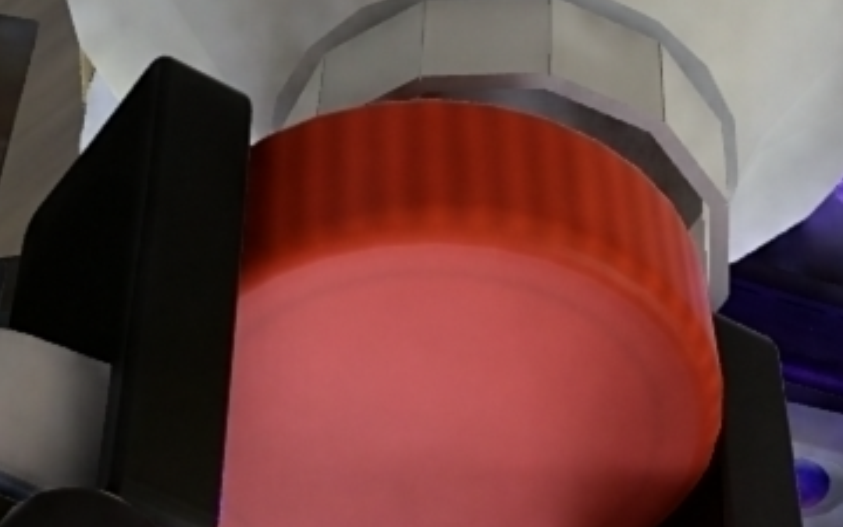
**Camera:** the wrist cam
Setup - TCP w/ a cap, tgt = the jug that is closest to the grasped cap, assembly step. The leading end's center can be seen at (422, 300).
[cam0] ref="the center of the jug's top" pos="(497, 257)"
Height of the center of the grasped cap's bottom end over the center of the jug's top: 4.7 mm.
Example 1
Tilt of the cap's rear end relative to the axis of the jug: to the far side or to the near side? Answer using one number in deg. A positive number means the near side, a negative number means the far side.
-2.3
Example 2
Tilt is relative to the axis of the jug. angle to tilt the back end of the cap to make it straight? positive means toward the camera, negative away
+2.3°
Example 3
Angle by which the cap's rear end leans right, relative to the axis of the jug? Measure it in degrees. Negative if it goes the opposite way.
+4.4
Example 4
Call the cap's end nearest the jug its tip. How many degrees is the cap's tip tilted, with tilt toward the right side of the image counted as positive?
-4.4°
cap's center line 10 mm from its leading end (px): (426, 405)
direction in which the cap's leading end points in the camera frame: [0.01, -0.64, 0.77]
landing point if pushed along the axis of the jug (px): (425, 257)
